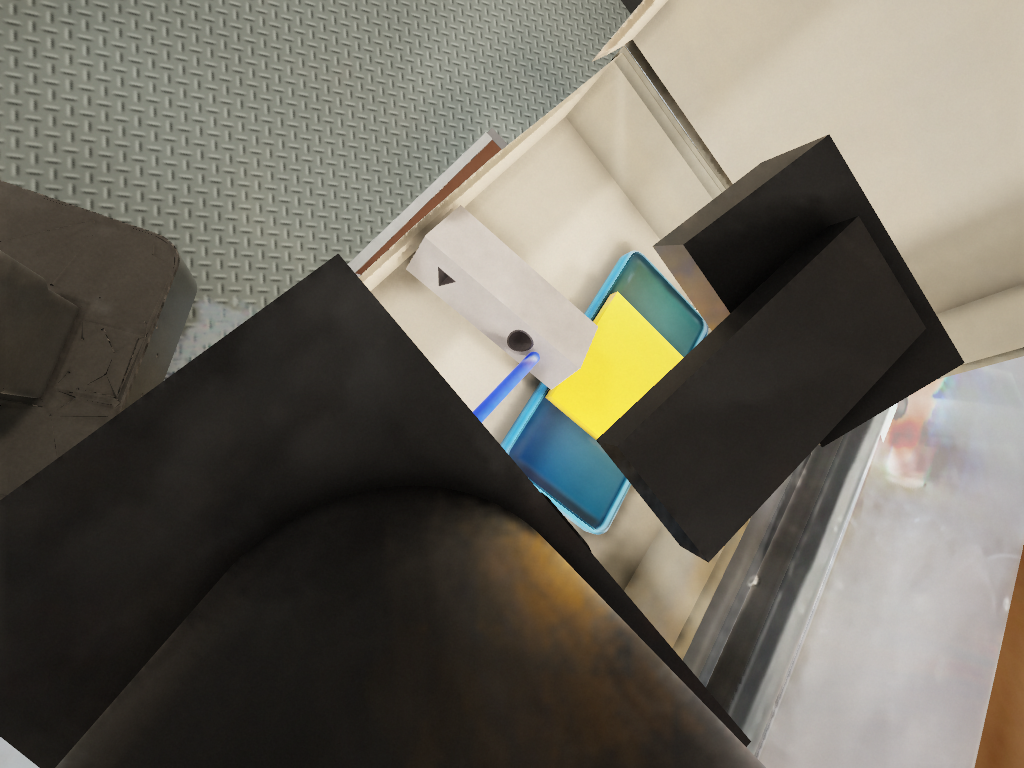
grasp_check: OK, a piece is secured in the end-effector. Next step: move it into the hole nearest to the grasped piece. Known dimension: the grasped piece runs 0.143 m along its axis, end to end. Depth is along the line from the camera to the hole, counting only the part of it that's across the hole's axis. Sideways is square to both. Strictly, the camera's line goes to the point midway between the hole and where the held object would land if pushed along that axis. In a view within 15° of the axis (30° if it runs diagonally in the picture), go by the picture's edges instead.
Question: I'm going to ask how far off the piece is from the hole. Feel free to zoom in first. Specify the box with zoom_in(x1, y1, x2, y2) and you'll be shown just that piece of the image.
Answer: zoom_in(490, 310, 590, 410)
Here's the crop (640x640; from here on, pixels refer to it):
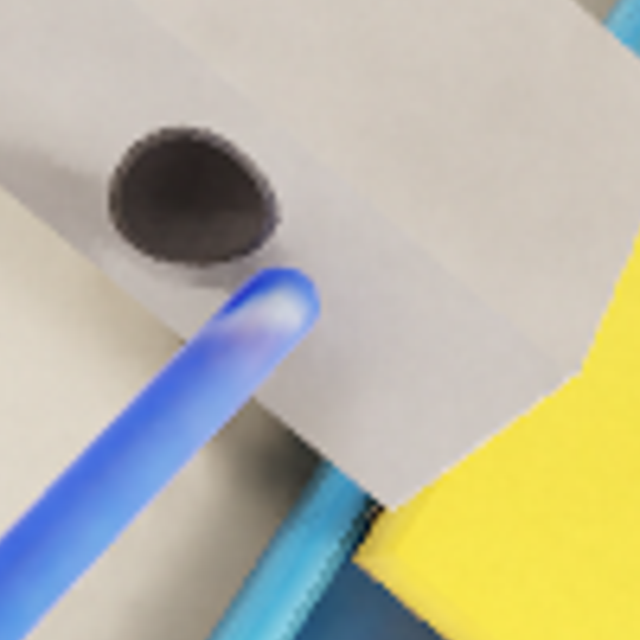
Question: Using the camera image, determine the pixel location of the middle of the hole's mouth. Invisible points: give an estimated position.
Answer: x=189, y=203
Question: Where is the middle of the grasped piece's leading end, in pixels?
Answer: x=292, y=287
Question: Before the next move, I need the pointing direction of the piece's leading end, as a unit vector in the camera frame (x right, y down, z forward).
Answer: [0.54, -0.58, 0.61]
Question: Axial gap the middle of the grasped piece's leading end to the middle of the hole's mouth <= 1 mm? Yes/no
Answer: yes
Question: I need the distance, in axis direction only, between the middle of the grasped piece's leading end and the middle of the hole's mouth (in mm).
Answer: 0.5
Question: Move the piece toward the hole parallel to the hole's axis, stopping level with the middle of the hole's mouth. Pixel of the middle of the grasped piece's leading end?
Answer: x=294, y=283
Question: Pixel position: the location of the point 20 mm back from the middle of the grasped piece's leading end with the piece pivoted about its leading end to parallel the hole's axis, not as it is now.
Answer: x=197, y=460
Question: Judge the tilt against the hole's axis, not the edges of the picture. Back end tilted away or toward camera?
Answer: away
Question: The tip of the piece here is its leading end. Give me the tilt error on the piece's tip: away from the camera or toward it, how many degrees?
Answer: Toward the camera, 5°
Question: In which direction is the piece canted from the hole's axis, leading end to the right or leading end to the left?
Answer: right
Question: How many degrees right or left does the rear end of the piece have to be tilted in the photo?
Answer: 11° right.
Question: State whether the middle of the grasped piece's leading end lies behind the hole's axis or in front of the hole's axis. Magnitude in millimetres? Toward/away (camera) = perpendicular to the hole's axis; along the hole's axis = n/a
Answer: 1.7 mm behind
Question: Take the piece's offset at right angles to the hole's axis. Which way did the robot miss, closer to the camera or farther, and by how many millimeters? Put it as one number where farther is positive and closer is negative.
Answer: +1.7 mm
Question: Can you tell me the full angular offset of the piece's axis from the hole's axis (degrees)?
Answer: 12
